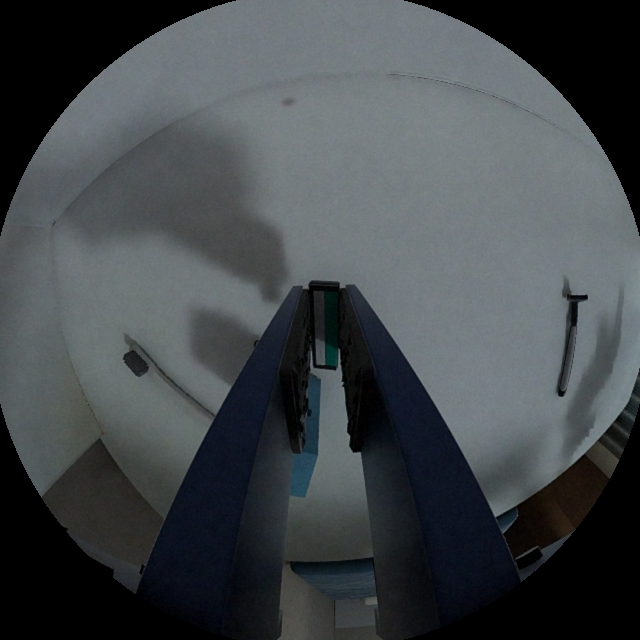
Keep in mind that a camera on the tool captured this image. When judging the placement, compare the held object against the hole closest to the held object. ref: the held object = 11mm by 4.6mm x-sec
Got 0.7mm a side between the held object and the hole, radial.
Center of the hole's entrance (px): (298, 410)
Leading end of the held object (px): (325, 366)
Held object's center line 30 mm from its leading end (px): (324, 303)
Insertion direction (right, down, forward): [-0.19, 0.96, 0.23]
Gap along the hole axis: 24.4 mm
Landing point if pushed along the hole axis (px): (315, 411)
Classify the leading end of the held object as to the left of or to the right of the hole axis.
Right
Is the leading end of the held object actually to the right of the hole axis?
Yes
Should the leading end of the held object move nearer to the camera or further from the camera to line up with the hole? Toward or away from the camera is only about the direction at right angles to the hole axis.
Nearer
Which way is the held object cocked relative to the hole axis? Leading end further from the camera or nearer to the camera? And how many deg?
Further, 17 degrees
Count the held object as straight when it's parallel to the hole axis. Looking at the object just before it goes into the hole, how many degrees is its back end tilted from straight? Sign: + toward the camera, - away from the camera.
+17°
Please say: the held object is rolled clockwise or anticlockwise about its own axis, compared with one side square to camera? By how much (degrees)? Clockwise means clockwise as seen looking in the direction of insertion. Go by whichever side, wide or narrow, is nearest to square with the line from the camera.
Clockwise, 11 degrees
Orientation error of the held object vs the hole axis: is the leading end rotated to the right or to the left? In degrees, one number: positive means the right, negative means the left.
+11
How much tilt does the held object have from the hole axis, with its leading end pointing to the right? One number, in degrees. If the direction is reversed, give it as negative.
+11
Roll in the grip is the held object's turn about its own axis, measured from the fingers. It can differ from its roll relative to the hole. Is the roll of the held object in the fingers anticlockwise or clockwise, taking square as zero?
Clockwise
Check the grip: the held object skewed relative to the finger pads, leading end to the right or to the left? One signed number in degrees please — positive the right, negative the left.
0
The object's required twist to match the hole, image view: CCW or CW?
CCW
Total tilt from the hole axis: 20 degrees
